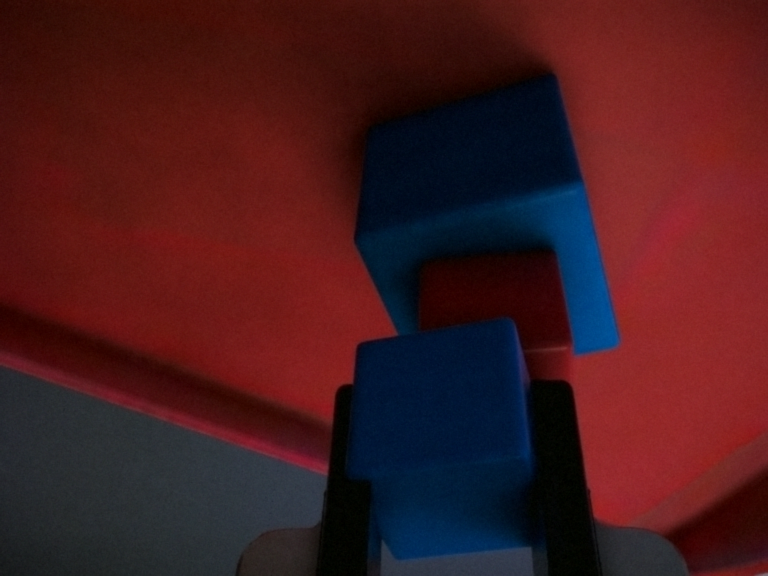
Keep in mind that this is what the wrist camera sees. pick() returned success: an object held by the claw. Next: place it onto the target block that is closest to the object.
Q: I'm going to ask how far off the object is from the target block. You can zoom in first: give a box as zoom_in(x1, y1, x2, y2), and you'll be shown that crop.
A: zoom_in(260, 150, 680, 570)
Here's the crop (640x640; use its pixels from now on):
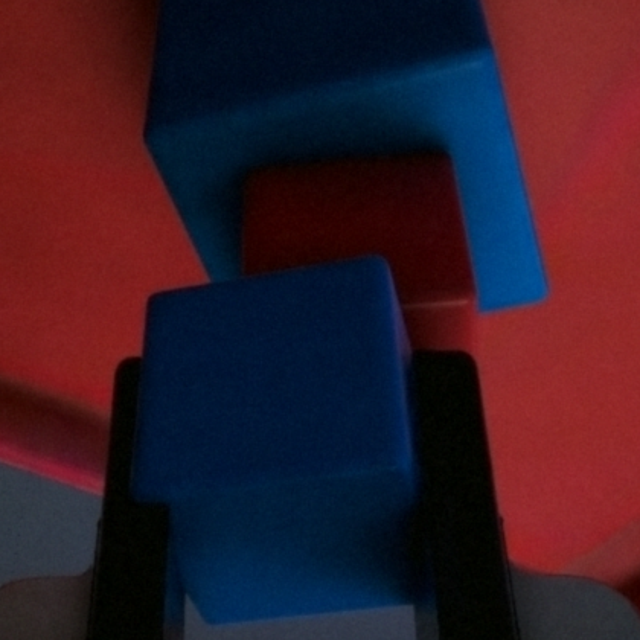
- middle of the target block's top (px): (364, 381)
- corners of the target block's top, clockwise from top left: (240, 311), (479, 294), (478, 444), (264, 455)
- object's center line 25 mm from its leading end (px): (294, 520)
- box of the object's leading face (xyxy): [143, 246, 425, 429]
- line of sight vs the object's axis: 50°
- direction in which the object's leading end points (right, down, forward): [0.04, -0.69, 0.72]
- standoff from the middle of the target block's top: 2 mm
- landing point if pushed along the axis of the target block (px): (290, 336)

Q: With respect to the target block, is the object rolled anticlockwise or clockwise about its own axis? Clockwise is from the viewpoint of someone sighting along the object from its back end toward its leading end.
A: anticlockwise

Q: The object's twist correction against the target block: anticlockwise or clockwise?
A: The twist correction is clockwise.

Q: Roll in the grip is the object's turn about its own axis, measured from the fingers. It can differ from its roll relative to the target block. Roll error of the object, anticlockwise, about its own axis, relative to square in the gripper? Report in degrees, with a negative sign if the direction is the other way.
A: 13

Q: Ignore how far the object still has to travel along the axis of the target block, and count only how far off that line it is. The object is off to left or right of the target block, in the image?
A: Left

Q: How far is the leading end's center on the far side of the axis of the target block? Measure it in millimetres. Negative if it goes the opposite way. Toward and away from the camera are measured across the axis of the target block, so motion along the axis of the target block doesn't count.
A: -9

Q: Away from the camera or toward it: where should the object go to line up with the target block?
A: Away from it

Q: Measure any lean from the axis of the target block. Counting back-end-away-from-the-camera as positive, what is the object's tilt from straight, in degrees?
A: 3 degrees

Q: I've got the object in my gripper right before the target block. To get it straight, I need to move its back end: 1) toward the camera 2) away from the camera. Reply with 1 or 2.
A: 1

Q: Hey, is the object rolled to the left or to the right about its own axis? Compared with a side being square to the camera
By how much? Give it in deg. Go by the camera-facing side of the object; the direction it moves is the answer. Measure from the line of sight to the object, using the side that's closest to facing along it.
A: left, 13°
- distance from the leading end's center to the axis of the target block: 13 mm
